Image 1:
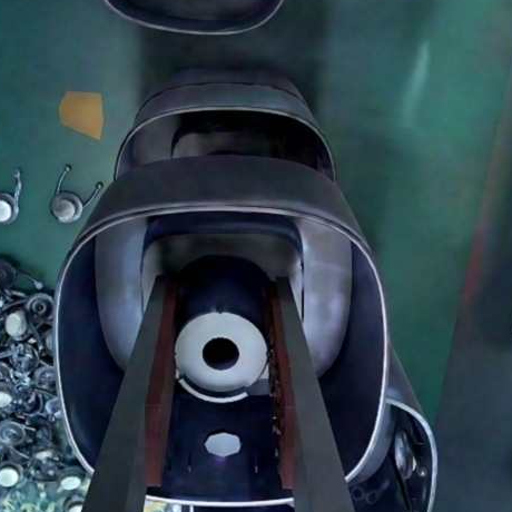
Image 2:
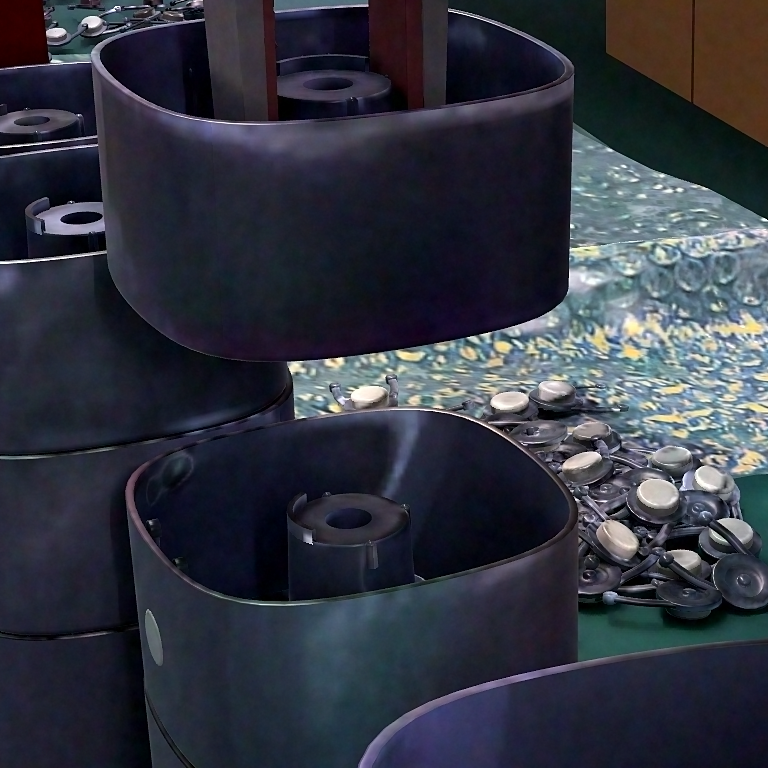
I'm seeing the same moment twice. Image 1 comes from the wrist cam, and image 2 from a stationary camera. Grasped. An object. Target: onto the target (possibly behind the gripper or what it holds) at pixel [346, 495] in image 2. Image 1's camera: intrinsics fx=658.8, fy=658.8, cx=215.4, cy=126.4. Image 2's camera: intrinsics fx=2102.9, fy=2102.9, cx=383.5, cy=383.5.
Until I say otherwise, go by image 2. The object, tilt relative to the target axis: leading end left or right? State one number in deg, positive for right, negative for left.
-1
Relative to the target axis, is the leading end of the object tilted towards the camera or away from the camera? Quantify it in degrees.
0°
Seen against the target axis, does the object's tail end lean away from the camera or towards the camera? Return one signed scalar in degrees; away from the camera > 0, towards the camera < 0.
0
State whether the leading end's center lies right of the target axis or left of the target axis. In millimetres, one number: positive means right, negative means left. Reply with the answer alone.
0
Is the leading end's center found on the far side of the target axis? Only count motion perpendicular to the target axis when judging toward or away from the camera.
yes
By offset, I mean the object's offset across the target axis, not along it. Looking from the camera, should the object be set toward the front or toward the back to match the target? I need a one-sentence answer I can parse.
It should be set toward the front.
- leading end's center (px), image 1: (223, 282)
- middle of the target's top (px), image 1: (225, 214)
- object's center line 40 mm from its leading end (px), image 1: (220, 359)
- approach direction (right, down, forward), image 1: [0.01, -0.26, 0.97]
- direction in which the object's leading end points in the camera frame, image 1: [0.03, -0.25, 0.97]
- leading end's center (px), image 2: (333, 278)
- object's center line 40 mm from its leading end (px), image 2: (327, 71)
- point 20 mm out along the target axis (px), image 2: (341, 401)
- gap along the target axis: 44 mm
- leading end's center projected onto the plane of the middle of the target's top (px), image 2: (344, 485)
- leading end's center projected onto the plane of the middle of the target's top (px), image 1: (222, 225)
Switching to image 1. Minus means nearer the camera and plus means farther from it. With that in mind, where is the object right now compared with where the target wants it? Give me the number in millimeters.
+4 mm
